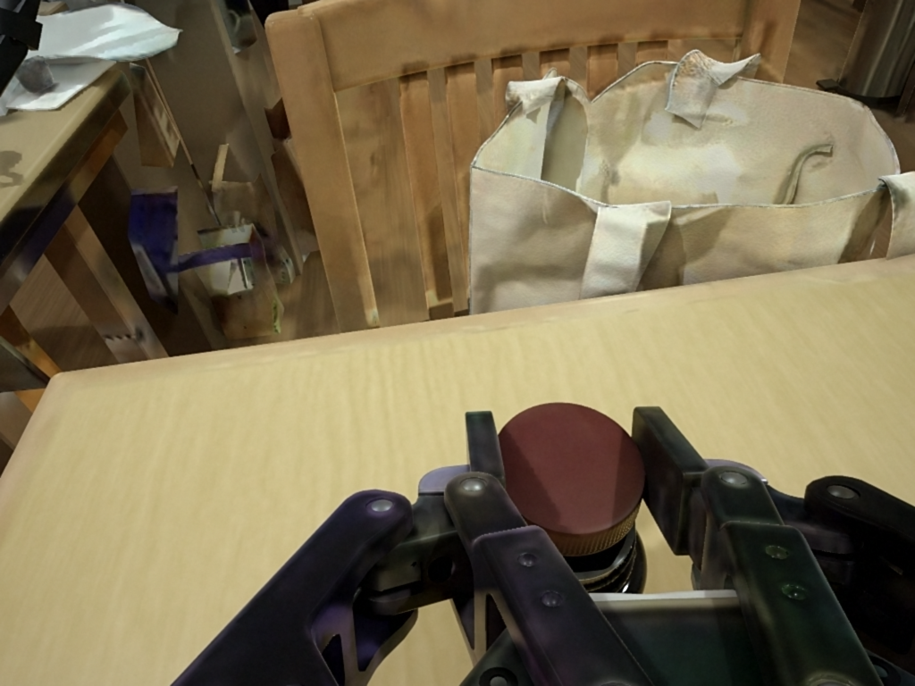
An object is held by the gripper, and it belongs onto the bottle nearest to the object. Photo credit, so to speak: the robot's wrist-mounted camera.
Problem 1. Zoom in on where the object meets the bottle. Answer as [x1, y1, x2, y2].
[420, 340, 710, 630]
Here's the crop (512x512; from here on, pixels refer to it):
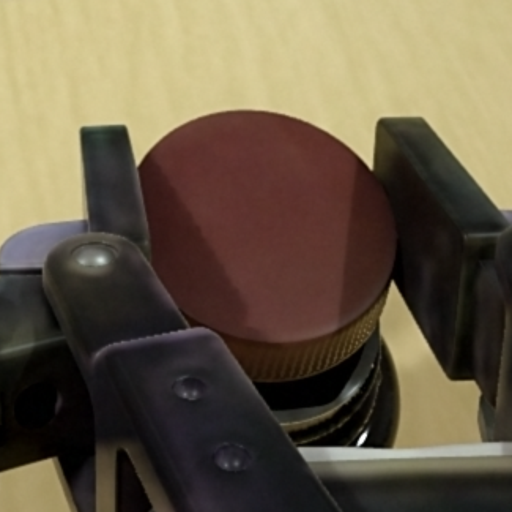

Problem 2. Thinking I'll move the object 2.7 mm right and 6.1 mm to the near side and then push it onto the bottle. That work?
No. Swing the object's upper end 5 deg left, pivoting on its bottom. Then make that move, and guide it straight on.

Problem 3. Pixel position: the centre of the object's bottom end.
(251, 252)

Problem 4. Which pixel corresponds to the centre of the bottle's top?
(264, 312)

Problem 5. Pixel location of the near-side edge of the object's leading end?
(239, 380)

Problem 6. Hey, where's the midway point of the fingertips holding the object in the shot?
(244, 175)

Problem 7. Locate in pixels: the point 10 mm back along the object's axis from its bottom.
(259, 218)

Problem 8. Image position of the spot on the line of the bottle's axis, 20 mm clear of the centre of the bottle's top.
(271, 241)

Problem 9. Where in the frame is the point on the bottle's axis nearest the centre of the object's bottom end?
(266, 289)

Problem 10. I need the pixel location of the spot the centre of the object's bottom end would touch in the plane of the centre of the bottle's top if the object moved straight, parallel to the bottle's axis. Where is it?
(249, 276)
